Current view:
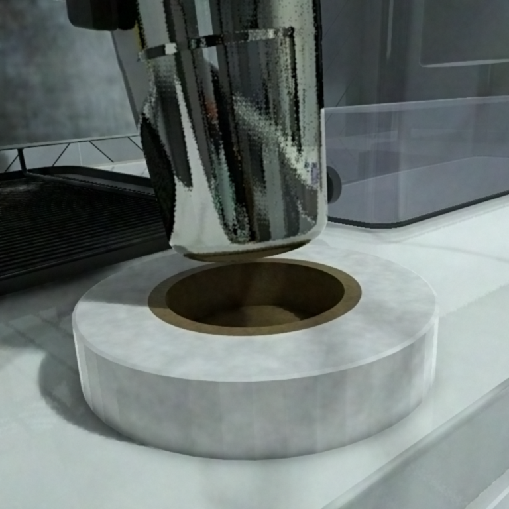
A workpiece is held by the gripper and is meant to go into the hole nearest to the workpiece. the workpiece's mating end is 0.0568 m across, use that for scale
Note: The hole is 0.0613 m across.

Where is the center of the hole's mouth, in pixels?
(254, 289)
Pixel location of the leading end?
(250, 244)
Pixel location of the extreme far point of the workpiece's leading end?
(250, 230)
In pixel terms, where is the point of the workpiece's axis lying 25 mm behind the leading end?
(240, 171)
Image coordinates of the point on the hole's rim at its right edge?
(344, 285)
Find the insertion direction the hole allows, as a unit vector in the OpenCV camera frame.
[0.04, 0.96, 0.29]
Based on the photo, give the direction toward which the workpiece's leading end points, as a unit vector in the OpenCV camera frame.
[0.14, 0.96, 0.24]
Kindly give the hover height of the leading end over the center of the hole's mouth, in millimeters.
14.6
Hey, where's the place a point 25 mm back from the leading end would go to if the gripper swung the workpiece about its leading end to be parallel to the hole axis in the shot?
(247, 171)
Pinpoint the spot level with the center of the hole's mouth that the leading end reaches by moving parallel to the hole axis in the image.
(252, 285)
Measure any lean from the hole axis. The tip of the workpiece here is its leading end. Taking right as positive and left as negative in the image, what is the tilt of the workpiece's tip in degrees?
6°
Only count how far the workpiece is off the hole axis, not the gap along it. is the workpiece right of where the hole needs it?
no
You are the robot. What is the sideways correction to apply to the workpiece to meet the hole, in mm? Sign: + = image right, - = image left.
+0.7 mm
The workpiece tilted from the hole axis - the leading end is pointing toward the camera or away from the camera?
Toward
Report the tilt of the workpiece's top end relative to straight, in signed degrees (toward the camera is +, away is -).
-3°
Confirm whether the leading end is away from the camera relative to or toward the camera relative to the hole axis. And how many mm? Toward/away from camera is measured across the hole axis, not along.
4.6 mm away
